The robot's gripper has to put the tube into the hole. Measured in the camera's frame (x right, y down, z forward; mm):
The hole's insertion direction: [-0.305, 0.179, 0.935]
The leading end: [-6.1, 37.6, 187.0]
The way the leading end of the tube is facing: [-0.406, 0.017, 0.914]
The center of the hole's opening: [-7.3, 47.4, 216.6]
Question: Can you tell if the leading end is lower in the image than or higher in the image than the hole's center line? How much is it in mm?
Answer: higher, 4.1 mm
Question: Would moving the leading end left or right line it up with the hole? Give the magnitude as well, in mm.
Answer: right, 8.3 mm
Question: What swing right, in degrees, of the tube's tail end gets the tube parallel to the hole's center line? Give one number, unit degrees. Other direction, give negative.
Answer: -6
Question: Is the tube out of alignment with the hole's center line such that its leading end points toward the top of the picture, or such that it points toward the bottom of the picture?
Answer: up
